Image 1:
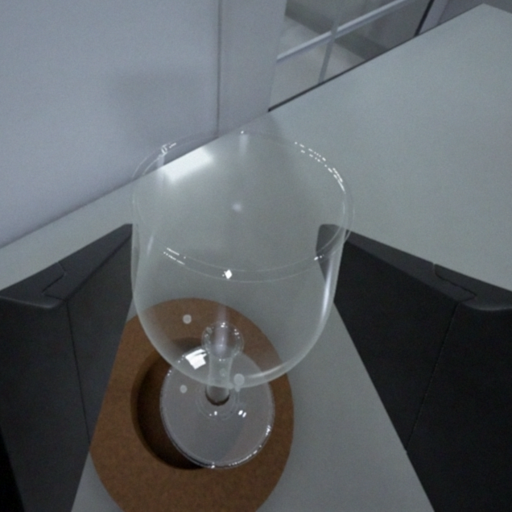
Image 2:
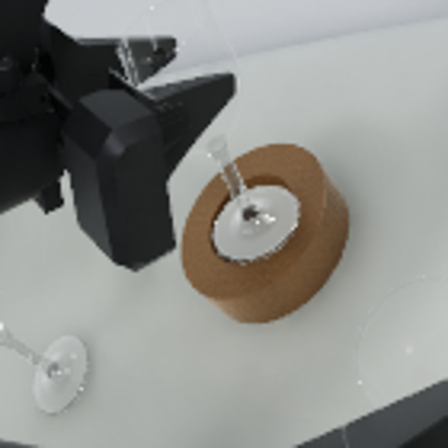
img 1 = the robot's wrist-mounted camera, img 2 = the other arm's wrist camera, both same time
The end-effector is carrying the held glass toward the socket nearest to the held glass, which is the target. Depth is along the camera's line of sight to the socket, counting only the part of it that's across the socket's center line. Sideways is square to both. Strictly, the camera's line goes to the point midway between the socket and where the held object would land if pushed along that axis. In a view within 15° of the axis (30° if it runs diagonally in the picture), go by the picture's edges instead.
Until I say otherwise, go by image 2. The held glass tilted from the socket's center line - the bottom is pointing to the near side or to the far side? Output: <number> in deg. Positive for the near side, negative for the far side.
-0.4
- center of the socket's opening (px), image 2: [249, 217]
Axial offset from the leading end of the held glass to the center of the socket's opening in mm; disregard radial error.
Can't tell exactly from this far: probably 0 to 48 mm. A closer look would help.
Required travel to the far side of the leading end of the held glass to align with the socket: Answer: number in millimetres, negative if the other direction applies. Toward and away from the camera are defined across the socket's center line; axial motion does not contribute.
15
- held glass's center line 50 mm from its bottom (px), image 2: [224, 162]
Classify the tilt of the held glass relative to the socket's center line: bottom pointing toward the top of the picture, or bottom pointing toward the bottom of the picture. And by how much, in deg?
down, 11.0°
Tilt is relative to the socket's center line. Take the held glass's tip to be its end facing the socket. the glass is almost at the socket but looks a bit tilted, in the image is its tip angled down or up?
its tip is angled down.
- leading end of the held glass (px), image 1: [216, 400]
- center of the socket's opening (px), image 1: [188, 397]
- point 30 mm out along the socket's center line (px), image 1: [184, 388]
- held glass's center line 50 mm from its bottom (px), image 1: [220, 357]
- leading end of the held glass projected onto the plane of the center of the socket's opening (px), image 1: [216, 401]
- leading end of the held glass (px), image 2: [256, 224]
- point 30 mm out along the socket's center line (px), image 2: [223, 188]
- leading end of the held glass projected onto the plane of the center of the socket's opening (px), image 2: [261, 229]
